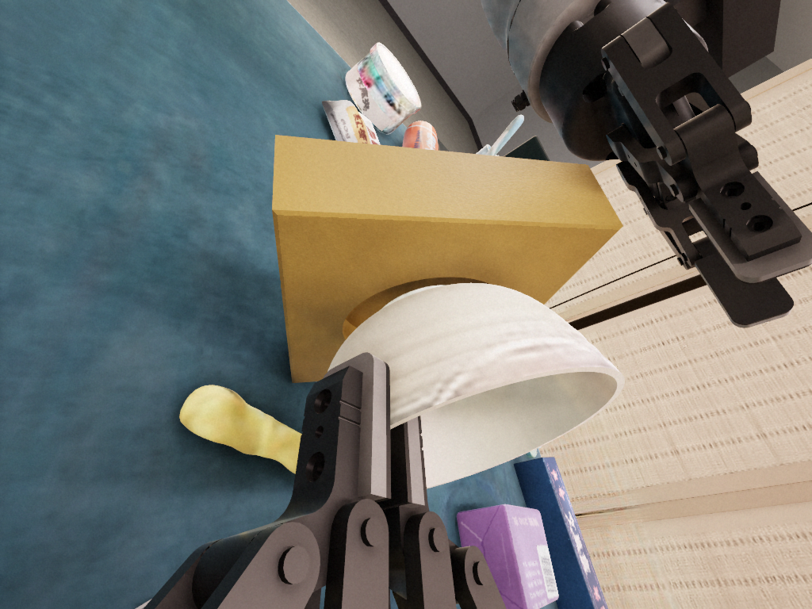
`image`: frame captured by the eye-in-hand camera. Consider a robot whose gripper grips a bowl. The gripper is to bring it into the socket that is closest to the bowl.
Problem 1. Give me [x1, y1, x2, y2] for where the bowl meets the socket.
[220, 130, 620, 530]
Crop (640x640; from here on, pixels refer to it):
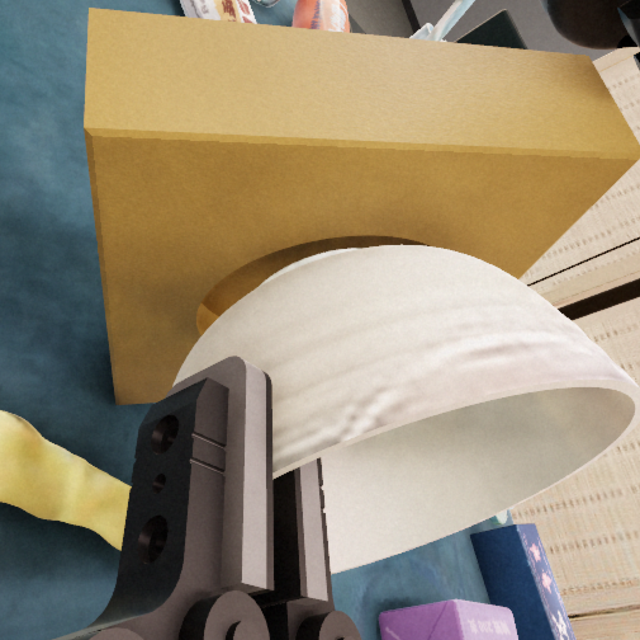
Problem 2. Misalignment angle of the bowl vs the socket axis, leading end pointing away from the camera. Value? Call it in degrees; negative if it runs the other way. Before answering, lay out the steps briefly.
If it were straight, the bowl would be seen about 63° from end-on
It's seen about 59° from end-on
Its rear end leans 63 - 59 = 4° toward the camera, so its leading end points away from the camera
Final answer: +4
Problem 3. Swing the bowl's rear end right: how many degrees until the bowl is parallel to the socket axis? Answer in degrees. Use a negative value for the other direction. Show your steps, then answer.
Leading end at (323, 305)
50 mm back along its center line: (384, 469)
If it were straight, that would be at (356, 480)
The difference has a component of 29.2 px right
At about 4.03 px/mm, that's 29.2 / 4.03 = 7.2 mm
Its rear end leans asin(7.2 / 50) = 8° that way, so its leading end points left
Final answer: -8
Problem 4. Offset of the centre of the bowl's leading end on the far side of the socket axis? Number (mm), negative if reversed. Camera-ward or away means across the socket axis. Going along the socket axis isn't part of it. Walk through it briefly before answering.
Leading end at (323, 305), socket at (328, 311)
Gap along the axis ≈ 6.6 mm
Pushed straight in, it lands at (319, 286)
Its miss has a component of 26.0 px toward the camera
Scale that way ≈ 1.48 px/mm
Offset = 26.0 / 1.48 = 17.6 mm
Final answer: -17.6
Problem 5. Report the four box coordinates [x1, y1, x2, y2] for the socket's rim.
[196, 235, 458, 363]
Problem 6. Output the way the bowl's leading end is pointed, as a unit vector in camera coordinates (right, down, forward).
[-0.28, -0.78, 0.57]
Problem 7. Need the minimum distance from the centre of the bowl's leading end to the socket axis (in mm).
17.6 mm
